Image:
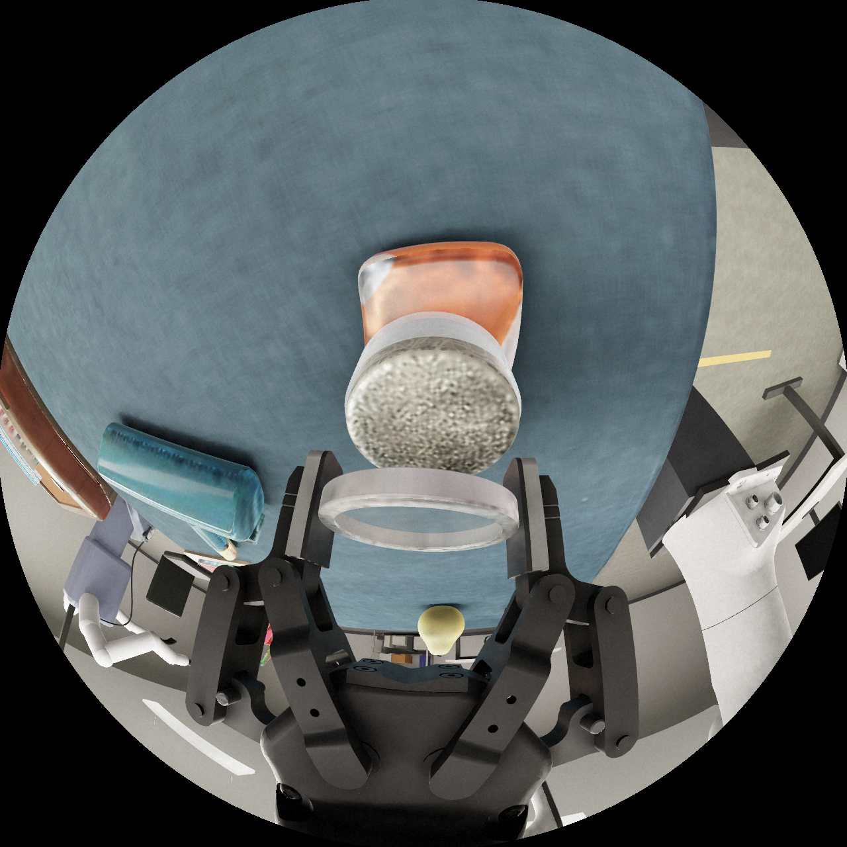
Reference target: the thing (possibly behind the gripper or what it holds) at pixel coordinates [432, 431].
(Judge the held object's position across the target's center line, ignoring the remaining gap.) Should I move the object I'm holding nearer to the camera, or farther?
I should move it nearer.
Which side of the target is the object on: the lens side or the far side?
the far side
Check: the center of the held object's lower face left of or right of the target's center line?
left
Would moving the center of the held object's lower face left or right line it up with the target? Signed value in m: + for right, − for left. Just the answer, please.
0.003
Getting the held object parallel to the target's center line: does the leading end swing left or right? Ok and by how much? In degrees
1° left
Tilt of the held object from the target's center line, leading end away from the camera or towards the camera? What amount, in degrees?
13° towards
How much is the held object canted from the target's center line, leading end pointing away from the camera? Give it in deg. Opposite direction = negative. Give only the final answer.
-13
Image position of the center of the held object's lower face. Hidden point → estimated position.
(419, 510)
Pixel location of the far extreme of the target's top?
(429, 485)
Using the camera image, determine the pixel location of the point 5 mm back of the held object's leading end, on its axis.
(418, 525)
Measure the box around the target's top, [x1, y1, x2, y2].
[345, 352, 519, 484]
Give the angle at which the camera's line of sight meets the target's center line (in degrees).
43
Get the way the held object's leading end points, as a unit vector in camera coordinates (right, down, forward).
[0.05, -0.81, 0.58]
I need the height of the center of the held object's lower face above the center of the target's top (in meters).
0.017
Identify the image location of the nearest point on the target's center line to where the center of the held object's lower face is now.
(431, 474)
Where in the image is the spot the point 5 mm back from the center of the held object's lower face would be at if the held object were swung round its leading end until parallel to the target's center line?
(418, 523)
